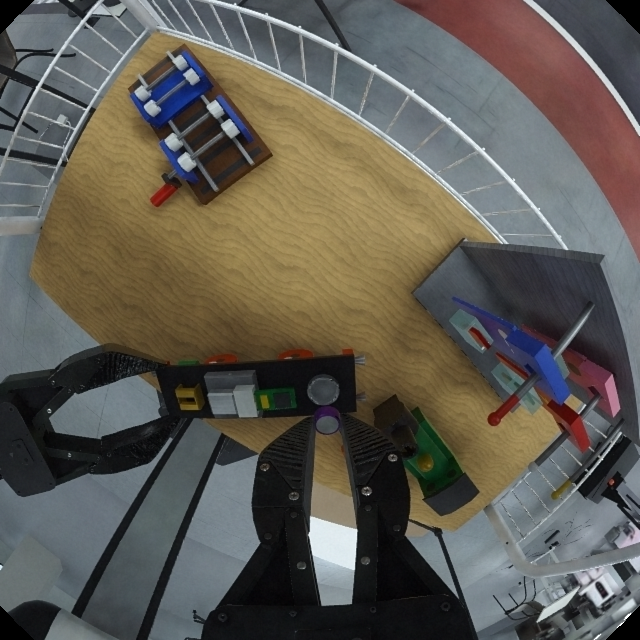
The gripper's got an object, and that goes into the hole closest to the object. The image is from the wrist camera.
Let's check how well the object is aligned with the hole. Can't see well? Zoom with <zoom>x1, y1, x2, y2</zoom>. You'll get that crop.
<zoom>270, 340, 370, 440</zoom>
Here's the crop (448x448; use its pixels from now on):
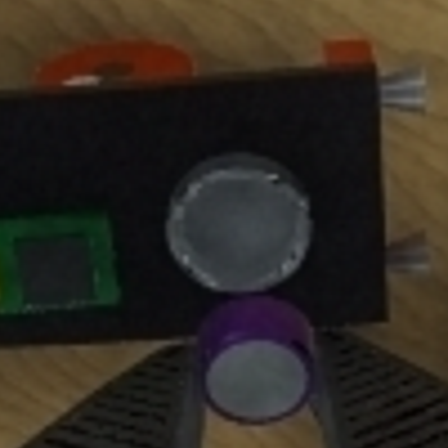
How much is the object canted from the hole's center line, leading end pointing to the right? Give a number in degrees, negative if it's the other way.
0.3
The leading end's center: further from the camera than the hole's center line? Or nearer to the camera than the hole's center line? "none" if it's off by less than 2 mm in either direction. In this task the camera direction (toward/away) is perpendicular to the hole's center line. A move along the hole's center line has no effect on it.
Further
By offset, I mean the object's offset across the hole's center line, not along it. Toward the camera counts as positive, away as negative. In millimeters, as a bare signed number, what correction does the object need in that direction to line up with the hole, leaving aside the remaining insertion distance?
10.8
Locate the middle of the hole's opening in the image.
(239, 232)
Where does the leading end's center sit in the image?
(255, 342)
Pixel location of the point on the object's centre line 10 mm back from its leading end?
(256, 381)
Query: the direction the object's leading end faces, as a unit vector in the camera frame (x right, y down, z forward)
[-0.01, -0.29, 0.96]
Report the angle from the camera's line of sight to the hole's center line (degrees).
29.3
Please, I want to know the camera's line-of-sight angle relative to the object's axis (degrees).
35.5
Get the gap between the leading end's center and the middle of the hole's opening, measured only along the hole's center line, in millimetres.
15.7
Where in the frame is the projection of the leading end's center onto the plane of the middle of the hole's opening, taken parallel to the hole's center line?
(252, 289)
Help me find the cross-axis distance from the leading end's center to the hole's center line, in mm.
10.9
